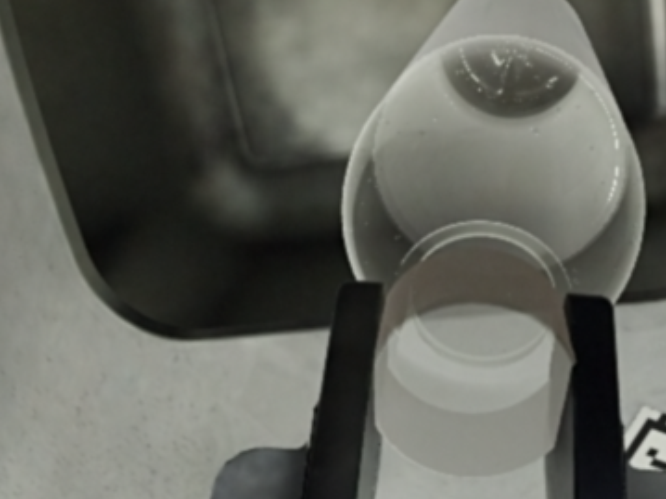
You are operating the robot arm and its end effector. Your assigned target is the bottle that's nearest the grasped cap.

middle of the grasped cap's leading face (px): [473, 335]
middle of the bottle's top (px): [481, 310]
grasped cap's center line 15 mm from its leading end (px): [473, 386]
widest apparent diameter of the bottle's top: 183 px
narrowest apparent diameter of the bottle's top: 159 px
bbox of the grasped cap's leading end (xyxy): [378, 247, 567, 412]
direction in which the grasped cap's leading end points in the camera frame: [0.00, -0.53, 0.85]
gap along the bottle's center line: 0.018 m
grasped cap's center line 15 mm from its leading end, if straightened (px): [465, 390]
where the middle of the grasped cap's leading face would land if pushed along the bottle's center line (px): [480, 281]
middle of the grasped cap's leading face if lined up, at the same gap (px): [474, 366]

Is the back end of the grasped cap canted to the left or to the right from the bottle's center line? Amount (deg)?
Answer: right, 4 degrees

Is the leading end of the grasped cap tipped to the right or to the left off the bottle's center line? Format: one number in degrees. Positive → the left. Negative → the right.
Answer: 4

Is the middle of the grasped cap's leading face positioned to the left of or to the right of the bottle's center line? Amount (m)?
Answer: left, 0.001 m

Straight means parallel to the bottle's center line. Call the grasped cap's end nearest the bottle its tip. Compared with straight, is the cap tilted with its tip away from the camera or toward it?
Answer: It's tilted with its tip away from the camera.

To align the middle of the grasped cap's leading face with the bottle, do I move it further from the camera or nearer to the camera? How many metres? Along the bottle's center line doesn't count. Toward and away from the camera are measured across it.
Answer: further, 0.006 m

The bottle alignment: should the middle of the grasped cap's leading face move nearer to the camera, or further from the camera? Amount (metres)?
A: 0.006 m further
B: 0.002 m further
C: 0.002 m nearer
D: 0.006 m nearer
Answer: A
